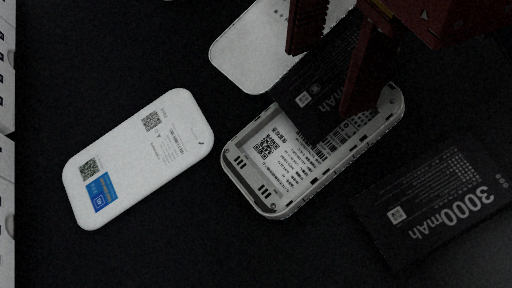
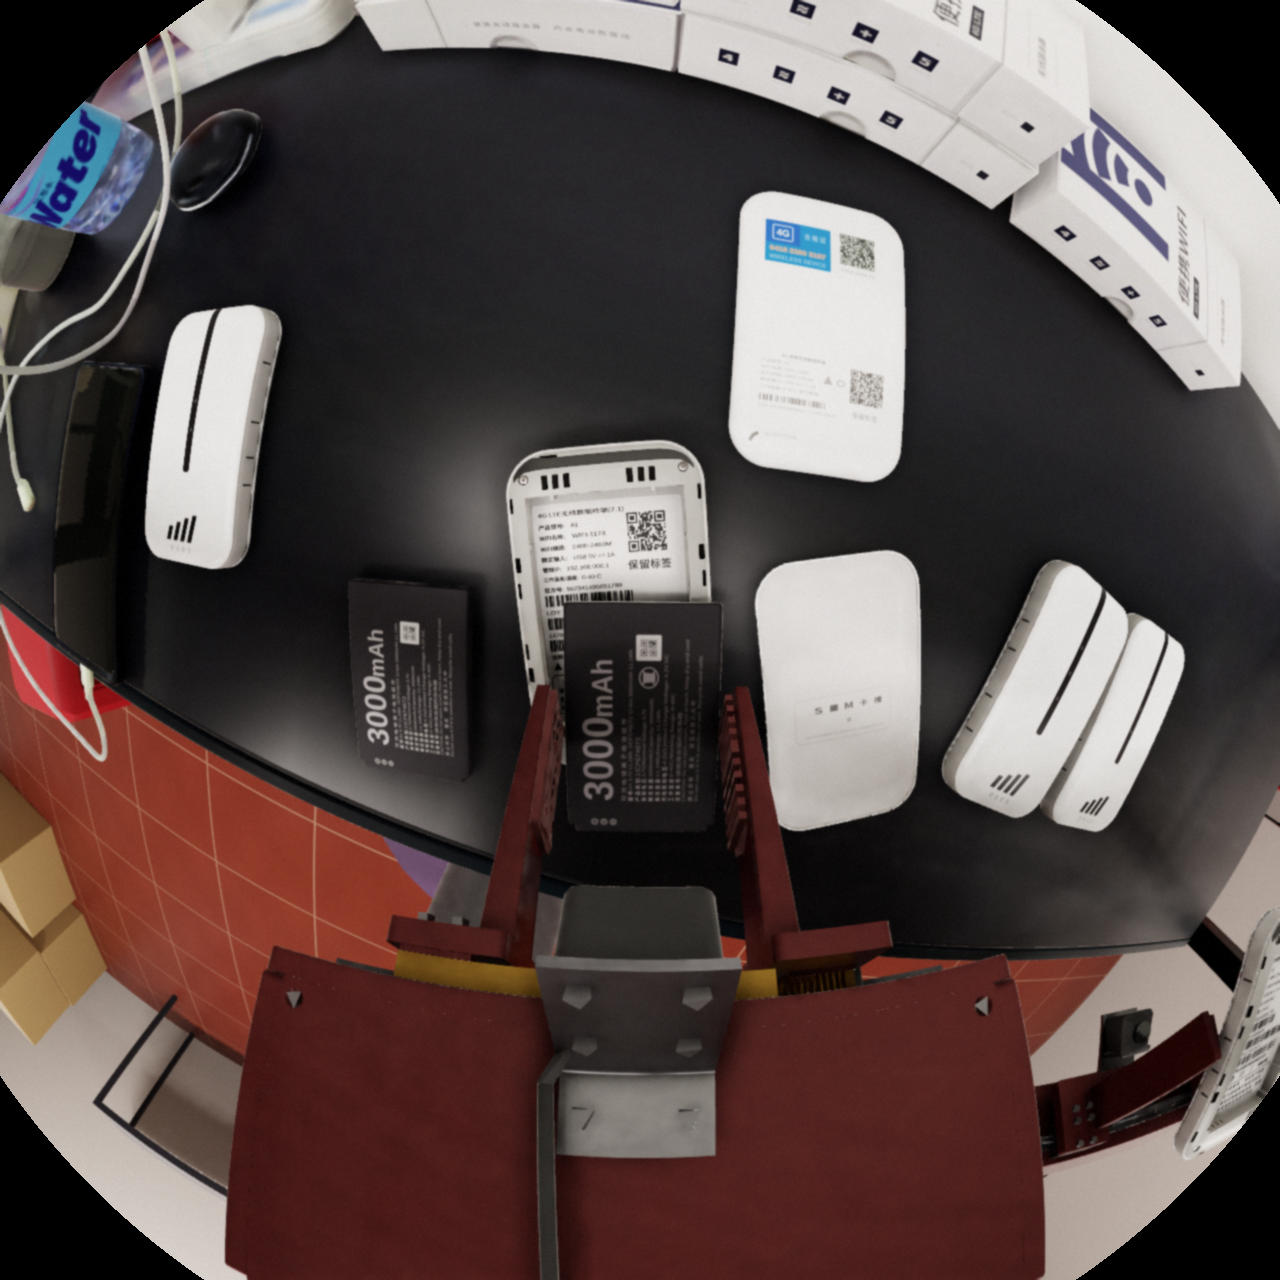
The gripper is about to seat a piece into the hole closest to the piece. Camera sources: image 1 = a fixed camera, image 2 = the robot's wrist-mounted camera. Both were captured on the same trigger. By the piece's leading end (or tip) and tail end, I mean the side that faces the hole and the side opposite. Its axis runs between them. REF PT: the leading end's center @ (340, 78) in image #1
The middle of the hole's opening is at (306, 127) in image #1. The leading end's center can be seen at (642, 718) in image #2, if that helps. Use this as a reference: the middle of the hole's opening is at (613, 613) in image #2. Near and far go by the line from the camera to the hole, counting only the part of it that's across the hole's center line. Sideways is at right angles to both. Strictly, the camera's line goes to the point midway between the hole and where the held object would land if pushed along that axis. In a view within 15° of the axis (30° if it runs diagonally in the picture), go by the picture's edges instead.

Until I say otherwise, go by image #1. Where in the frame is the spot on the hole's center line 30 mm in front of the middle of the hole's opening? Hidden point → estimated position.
(290, 102)
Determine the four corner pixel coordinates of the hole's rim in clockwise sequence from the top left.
(233, 144), (330, 61), (384, 109), (280, 199)
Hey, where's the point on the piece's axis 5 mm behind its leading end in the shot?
(337, 74)
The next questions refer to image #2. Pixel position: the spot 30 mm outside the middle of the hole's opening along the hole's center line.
(607, 636)
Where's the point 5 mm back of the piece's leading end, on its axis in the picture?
(642, 723)
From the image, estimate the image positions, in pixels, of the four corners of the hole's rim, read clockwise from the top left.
(523, 497), (685, 483), (697, 721), (550, 730)
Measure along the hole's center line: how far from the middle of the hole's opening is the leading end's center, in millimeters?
5.5 mm
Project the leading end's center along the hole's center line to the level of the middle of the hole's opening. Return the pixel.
(642, 712)
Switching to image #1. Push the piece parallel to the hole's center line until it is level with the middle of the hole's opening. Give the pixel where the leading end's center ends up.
(342, 83)
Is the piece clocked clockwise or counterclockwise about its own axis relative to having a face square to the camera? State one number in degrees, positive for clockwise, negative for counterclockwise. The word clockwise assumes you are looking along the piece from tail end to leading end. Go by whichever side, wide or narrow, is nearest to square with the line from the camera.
-3
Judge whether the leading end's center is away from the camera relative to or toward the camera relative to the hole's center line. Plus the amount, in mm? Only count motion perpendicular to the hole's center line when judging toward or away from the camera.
Away, 14.6 mm
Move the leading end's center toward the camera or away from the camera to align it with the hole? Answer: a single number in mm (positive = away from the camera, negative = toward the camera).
-14.6
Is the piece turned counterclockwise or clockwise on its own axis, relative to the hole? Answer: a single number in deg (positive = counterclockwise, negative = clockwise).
-5
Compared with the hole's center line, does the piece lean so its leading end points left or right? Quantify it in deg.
Right, 7 deg
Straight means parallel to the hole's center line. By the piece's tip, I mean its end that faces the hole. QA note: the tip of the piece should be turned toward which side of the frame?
Left
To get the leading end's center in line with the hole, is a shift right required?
No
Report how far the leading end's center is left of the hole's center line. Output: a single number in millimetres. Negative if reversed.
-31.3
